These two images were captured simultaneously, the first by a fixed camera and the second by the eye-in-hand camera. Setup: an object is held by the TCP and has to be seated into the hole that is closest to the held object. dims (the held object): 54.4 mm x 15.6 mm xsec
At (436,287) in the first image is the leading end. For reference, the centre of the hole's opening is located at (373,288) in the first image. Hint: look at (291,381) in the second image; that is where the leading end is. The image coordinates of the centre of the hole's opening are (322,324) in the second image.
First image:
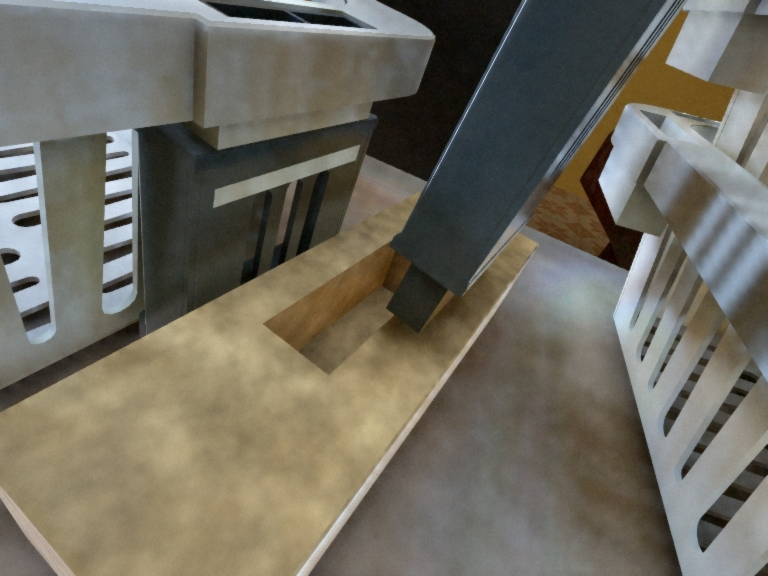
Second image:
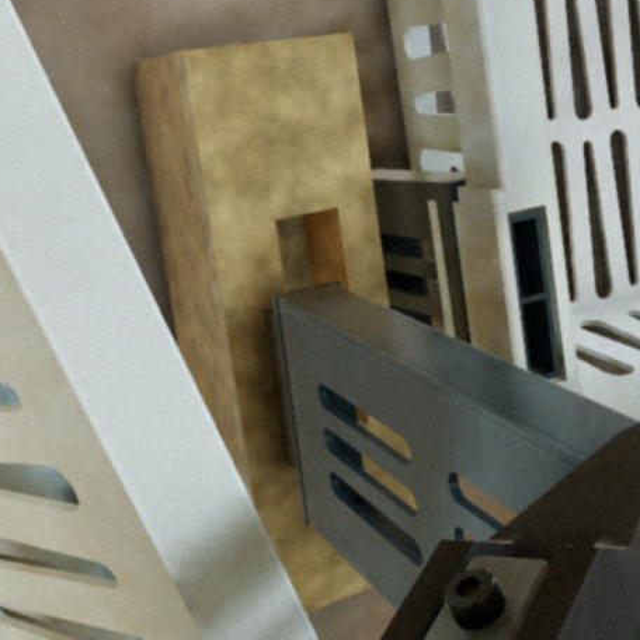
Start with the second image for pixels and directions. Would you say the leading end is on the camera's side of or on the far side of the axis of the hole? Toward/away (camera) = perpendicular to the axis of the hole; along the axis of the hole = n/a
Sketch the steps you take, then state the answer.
The second image: leading end at (291,381), hole at (322,324)
The first image: leading end at (436,287), hole at (373,288)
Let g be the gap along the axis, d the offset away from the second image's camera, and s the offset downward in the second image
s ≈ 15.6 mm
In the second image it looks -3.7 mm out along the axis: 0.46 g + 0.89 d - 0.05 s = -3.7
In the first image it looks 5.6 mm out along the axis: 0.78 g + 0.49 d + 0.39 s = 5.6
Solving: g = 2.1 mm, d = -4.4 mm
So: Camera's side
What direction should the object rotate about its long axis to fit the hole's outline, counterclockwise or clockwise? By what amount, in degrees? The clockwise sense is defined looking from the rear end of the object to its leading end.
Clockwise, 1°
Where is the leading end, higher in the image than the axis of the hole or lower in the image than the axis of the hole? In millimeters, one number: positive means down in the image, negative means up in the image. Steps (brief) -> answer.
Leading end at (291,381), hole at (322,324)
Gap along the axis ≈ 2.0 mm
Pushed straight in, it lands at (287,380)
Its miss has a component of 63.9 px down in the image
Scale that way ≈ 4.1 px/mm
Offset = 63.9 / 4.1 = 15.6 mm
So: 15.6
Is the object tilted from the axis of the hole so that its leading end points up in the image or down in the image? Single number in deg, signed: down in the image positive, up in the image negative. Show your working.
Leading end at (291,381)
50 mm back along its center line: (379,444)
If it were straight, that would be at (394,422)
The difference has a component of 25.7 px down in the image
At about 4.97 px/mm, that's 25.7 / 4.97 = 5.2 mm
Its rear end leans asin(5.2 / 50) = 6° that way, so its leading end points up in the image
So: -6
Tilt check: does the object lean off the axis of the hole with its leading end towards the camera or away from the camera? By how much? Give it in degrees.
Away, 2°
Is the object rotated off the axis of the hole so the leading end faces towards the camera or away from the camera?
Away
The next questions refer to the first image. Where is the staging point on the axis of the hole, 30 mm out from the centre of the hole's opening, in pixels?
(415,176)
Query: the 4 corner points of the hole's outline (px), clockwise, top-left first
(262,323), (402,233), (450,263), (328,375)
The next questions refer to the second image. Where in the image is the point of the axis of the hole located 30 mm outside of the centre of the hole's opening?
(382,340)
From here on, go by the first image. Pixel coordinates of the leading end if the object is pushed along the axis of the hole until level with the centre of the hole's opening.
(433,293)
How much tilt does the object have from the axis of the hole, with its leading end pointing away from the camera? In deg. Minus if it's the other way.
-3
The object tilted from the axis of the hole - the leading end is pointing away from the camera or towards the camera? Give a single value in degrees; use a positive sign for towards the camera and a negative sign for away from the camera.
3
